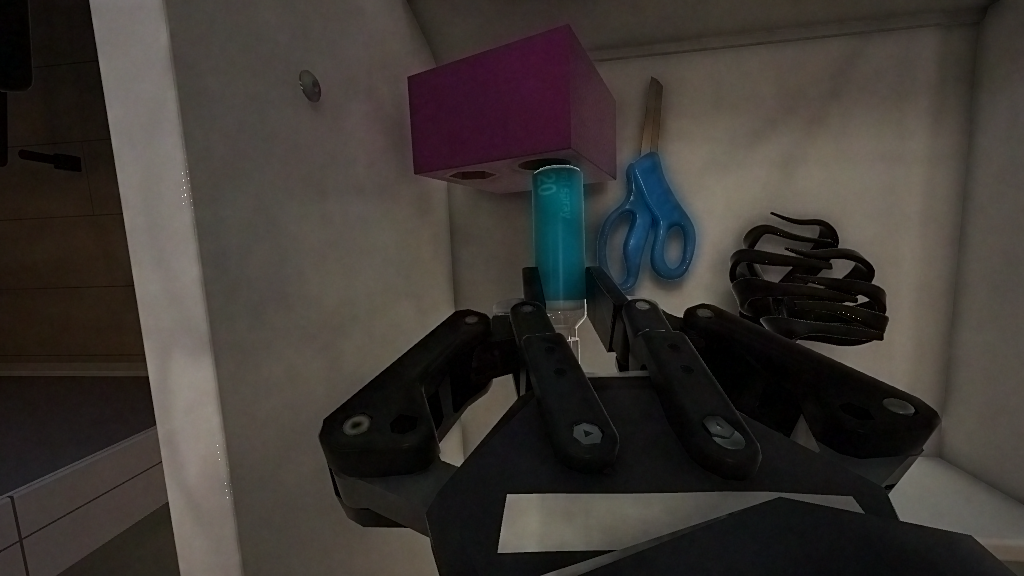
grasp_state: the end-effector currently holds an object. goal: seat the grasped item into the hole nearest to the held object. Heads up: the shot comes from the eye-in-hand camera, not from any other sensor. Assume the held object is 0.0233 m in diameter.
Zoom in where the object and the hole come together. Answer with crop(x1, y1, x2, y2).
crop(460, 90, 690, 320)
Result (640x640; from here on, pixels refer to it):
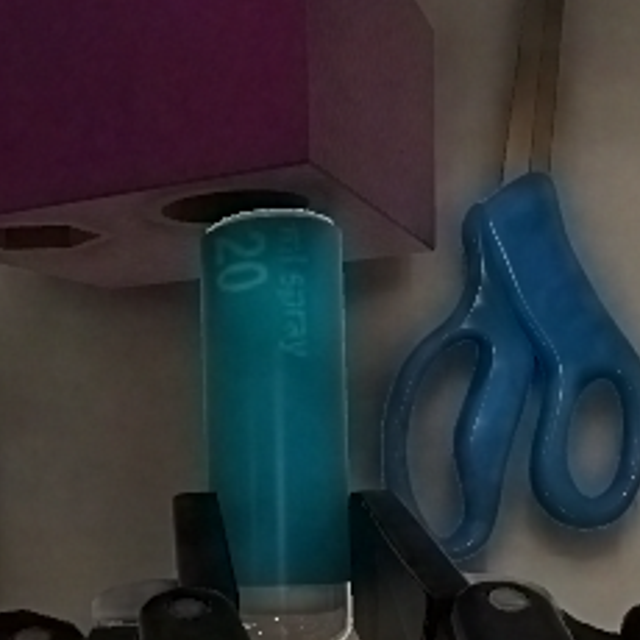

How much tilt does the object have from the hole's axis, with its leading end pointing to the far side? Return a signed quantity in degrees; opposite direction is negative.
7

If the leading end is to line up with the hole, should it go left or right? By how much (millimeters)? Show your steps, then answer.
Leading end at (269, 227), hole at (235, 208)
Gap along the axis ≈ 3.8 mm
Pushed straight in, it lands at (268, 203)
Its miss has a component of 33.8 px right
Scale that way ≈ 6.04 px/mm
Offset = 33.8 / 6.04 = 5.6 mm
Final answer: left, 5.6 mm

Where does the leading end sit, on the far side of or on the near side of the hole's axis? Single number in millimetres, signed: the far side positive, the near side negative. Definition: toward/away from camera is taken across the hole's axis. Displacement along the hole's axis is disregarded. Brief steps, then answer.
Leading end at (269, 227), hole at (235, 208)
Gap along the axis ≈ 3.8 mm
Pushed straight in, it lands at (268, 203)
Its miss has a component of 2.3 px to the near side
Scale that way ≈ 1.32 px/mm
Offset = 2.3 / 1.32 = 1.7 mm
Final answer: -1.7

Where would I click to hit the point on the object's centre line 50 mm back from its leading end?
(278, 528)

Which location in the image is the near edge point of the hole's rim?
(233, 190)

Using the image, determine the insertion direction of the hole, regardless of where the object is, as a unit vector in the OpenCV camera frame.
[-0.04, -0.99, -0.11]

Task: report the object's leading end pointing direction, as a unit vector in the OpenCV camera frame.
[-0.03, -1.00, 0.01]

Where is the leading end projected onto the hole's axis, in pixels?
(235, 231)
